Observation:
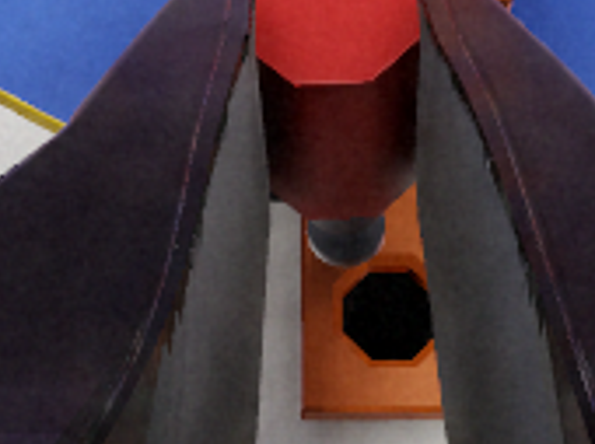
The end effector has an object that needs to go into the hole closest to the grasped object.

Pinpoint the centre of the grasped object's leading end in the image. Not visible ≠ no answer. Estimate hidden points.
[348, 255]
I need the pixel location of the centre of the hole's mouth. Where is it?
[390, 309]
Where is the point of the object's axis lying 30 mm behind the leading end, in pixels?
[331, 22]
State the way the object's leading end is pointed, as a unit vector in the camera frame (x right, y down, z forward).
[0.02, 0.63, 0.77]
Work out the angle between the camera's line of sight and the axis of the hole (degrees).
20 degrees
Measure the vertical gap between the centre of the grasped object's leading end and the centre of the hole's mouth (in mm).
1.2 mm
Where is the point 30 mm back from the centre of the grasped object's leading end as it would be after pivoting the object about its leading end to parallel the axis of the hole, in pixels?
[380, 89]
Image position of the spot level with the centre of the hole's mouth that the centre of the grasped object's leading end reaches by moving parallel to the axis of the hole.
[347, 261]
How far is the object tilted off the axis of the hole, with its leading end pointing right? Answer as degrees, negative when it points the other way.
8
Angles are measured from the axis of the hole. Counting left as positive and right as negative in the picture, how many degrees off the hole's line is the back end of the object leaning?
8°
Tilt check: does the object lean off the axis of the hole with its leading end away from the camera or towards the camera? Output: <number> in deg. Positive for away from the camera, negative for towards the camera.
-8
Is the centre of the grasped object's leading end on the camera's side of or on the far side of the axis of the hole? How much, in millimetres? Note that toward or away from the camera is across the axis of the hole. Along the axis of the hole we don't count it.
far side, 3.0 mm
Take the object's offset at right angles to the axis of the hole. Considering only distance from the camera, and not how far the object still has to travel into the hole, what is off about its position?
It is too far from the camera
